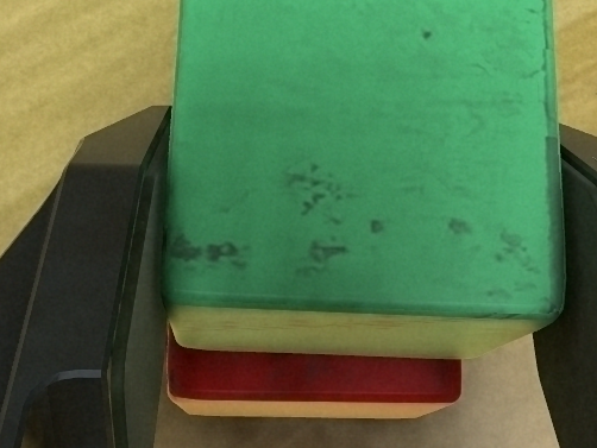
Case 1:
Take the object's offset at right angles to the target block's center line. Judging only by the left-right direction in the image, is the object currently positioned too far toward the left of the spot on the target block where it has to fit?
No
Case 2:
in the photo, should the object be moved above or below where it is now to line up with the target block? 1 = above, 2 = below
2
